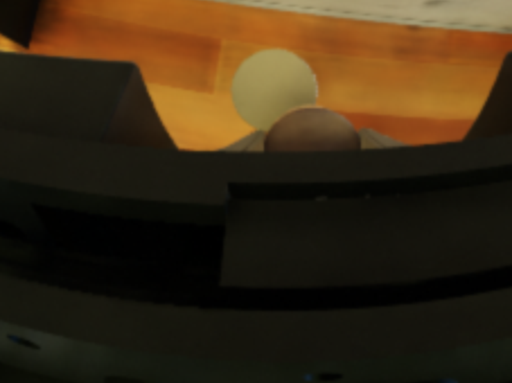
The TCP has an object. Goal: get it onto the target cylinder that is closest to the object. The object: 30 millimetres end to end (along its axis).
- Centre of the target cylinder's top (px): x=274, y=90
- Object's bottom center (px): x=309, y=146
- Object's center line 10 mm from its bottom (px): x=310, y=149
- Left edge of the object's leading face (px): x=266, y=146
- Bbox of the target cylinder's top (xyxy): [230, 48, 317, 132]
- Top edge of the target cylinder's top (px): x=274, y=48
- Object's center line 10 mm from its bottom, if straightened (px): x=311, y=147
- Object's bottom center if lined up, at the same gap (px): x=274, y=90
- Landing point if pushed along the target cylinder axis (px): x=308, y=146
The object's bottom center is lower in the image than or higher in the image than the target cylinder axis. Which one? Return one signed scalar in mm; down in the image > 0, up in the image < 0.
19.4
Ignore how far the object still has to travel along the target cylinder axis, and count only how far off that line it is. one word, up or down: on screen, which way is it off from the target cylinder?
down
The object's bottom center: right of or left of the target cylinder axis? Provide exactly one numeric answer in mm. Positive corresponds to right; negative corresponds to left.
11.8
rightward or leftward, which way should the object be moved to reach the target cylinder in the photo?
leftward
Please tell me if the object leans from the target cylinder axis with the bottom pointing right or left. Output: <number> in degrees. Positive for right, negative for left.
2
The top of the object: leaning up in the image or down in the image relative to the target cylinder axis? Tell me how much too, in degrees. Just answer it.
3 degrees down
